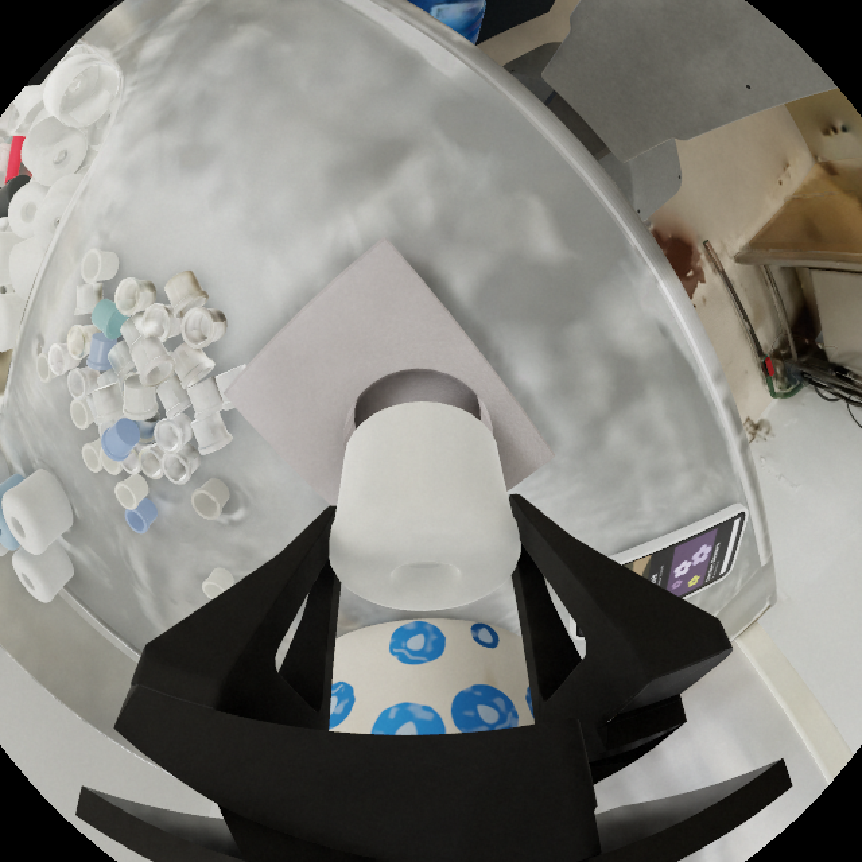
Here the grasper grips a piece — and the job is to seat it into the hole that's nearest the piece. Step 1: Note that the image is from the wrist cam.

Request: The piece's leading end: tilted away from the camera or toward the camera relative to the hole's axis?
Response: toward
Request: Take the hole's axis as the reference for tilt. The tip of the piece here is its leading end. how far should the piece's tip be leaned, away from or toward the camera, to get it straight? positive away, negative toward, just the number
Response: +18°
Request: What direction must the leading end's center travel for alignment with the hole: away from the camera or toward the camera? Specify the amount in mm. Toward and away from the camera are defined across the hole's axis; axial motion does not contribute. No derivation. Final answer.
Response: toward, 4.8 mm
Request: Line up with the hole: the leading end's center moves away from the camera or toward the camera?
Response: toward
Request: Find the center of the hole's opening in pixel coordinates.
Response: [418, 443]
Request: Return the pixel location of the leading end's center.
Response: [421, 465]
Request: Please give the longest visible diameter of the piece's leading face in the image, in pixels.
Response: 153 px
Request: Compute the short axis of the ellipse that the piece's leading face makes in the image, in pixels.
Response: 112 px
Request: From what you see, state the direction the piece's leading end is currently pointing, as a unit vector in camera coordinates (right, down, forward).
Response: [-0.04, -0.63, 0.78]
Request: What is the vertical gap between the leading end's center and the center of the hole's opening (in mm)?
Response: 9.7 mm
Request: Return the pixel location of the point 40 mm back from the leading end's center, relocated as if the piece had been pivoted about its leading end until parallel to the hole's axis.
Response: [425, 527]
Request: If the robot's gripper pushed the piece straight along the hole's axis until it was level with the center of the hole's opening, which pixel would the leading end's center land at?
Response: [421, 454]
